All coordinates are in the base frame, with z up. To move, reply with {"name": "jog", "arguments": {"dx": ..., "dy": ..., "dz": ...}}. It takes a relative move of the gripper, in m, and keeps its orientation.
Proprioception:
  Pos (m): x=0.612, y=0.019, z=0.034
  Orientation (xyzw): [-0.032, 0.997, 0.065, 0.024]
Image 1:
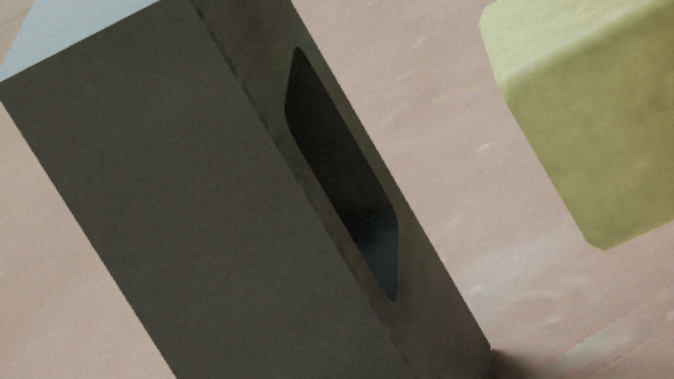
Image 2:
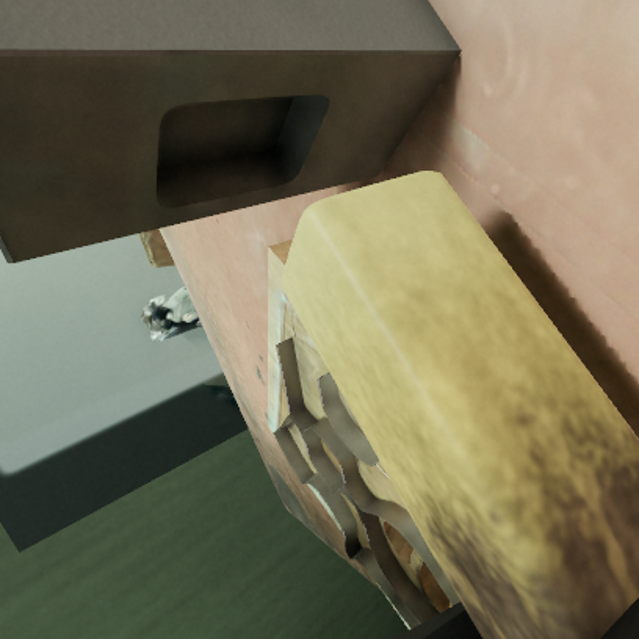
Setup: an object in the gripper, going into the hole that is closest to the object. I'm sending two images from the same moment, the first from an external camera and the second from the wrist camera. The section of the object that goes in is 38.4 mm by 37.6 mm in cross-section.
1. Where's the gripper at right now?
x=0.612, y=0.019, z=0.034

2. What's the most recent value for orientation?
[-0.032, 0.997, 0.065, 0.024]
